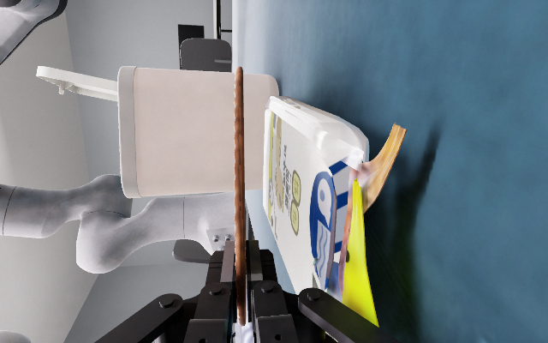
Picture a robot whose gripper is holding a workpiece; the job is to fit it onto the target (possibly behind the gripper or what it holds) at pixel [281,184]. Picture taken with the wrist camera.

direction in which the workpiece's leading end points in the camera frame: [1.00, -0.01, 0.09]
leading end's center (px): (244, 193)

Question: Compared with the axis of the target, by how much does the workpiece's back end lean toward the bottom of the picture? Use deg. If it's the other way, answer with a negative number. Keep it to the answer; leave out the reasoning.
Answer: -1
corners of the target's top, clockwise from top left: (264, 96), (327, 135), (310, 338), (261, 205)

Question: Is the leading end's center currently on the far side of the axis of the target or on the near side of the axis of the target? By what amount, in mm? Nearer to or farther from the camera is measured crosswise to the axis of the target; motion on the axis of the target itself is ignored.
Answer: Can't tell exactly from this view: probably between 14.0 mm to the near side and 1.0 mm to the far side. I'd look again from closer, or from another side.
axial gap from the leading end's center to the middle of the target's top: 26.5 mm
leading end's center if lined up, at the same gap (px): (243, 185)
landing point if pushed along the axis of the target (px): (283, 192)

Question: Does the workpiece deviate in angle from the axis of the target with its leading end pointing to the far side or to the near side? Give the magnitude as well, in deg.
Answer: near side, 5 degrees

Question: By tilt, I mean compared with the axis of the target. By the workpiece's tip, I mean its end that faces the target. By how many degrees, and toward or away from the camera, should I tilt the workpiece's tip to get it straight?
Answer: 5 degrees, away from the camera.

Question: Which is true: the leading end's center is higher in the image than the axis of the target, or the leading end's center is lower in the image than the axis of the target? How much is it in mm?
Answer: lower, 5.2 mm

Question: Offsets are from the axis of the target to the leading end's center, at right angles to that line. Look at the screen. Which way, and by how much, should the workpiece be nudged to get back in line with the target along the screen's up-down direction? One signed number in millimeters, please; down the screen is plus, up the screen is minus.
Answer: -5.2 mm
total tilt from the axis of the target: 6 degrees
